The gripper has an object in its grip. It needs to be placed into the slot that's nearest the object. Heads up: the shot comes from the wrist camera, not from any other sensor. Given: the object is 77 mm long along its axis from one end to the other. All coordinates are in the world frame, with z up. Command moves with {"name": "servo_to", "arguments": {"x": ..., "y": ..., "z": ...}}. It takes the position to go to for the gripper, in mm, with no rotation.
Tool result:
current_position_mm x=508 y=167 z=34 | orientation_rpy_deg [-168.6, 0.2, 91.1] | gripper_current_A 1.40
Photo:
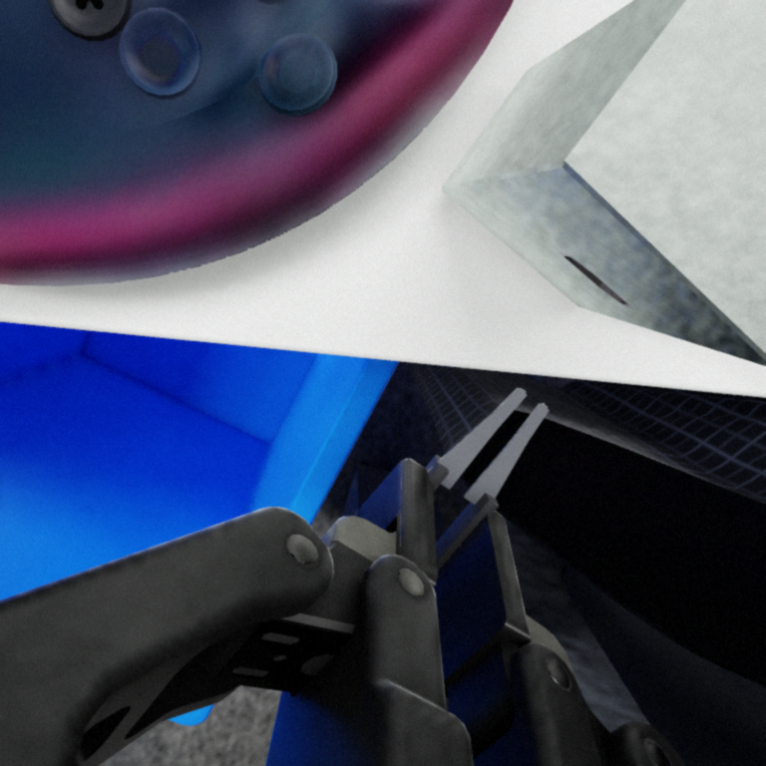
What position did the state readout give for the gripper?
x=508 y=167 z=34
